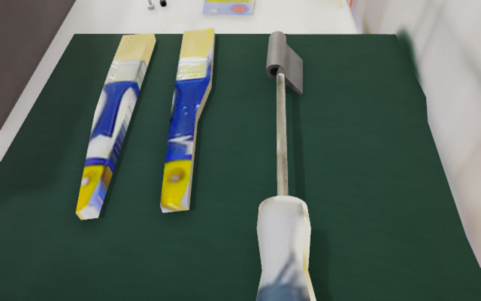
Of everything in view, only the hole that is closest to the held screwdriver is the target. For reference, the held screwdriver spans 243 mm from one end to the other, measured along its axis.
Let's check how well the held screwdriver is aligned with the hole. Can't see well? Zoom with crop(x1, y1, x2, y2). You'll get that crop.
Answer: crop(250, 10, 350, 110)
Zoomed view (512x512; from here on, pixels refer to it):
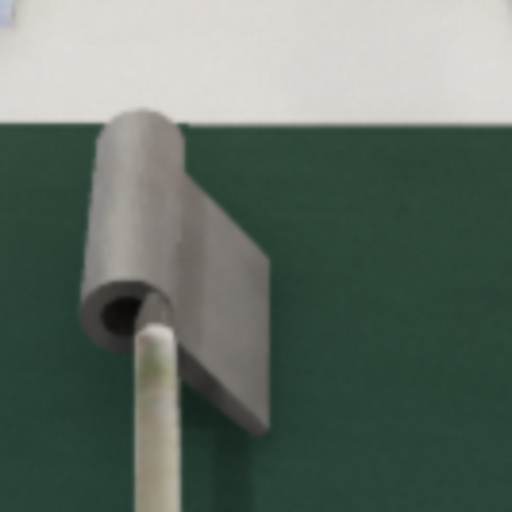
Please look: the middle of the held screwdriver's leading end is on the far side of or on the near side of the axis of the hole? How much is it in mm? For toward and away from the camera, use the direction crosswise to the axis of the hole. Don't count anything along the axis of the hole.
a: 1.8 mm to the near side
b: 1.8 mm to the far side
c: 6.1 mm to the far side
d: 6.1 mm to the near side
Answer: d
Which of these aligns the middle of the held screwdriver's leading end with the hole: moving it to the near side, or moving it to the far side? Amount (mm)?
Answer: Far side, 6.1 mm
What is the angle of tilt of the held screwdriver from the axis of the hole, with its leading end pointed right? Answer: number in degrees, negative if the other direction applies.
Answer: -4
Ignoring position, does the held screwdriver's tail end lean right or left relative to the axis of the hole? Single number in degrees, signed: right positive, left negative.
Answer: 4
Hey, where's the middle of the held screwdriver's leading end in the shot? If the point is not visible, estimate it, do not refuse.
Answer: (154, 296)
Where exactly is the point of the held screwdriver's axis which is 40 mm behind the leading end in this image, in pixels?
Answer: (161, 488)
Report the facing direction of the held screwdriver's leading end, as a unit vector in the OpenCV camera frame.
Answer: [0.05, -0.78, 0.63]
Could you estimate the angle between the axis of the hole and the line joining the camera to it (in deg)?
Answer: 39°
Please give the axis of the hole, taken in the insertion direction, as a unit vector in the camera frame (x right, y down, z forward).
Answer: [0.11, -0.78, 0.62]
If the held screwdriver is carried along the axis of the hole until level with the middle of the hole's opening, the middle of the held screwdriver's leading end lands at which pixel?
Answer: (155, 285)
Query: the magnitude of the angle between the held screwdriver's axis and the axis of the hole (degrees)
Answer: 4°
